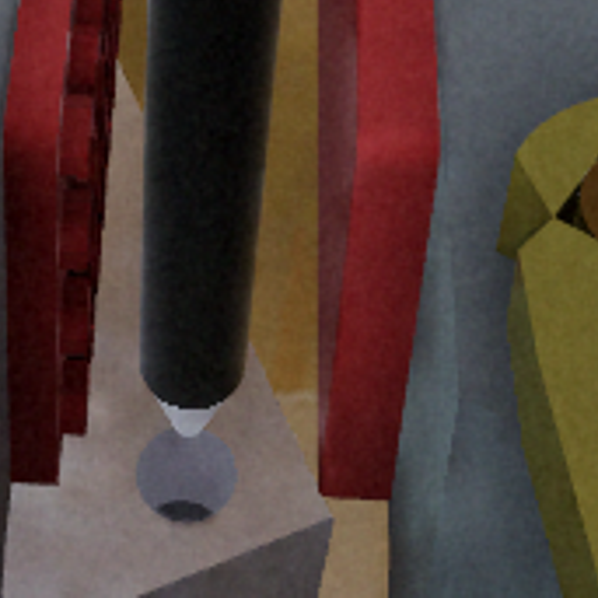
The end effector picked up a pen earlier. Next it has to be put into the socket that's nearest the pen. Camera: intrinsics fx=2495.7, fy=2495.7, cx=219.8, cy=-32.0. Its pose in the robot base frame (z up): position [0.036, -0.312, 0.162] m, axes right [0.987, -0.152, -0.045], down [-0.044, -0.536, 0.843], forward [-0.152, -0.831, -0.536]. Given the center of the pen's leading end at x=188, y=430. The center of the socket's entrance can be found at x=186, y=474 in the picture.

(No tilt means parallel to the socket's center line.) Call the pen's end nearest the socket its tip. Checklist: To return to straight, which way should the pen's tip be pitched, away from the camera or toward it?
The tip should be pitched 3° away from the camera.
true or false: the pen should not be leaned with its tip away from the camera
false
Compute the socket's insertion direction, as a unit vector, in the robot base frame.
[-0.19, -0.98, 0.00]
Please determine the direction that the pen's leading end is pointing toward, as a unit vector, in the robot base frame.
[-0.19, -0.98, 0.06]
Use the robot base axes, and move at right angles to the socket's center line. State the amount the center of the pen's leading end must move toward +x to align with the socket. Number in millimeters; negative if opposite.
0.1
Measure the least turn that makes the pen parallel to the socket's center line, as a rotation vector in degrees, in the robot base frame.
[3, -1, 0]
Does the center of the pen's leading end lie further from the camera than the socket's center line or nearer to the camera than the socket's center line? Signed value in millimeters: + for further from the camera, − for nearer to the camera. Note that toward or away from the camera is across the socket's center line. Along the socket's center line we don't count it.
-3.7
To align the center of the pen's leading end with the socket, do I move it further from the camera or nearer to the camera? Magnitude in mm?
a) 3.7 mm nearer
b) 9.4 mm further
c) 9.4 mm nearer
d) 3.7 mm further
d
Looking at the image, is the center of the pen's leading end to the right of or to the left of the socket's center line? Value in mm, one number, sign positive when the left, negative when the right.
0.1
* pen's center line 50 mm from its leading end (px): x=205, y=136
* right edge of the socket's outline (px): x=237, y=477
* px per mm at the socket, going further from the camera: 9.8
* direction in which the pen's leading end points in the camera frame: [-0.04, 0.58, 0.81]
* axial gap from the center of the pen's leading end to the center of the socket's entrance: 20.6 mm
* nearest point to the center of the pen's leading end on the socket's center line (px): x=191, y=391
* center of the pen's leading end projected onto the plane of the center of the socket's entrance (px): x=182, y=510
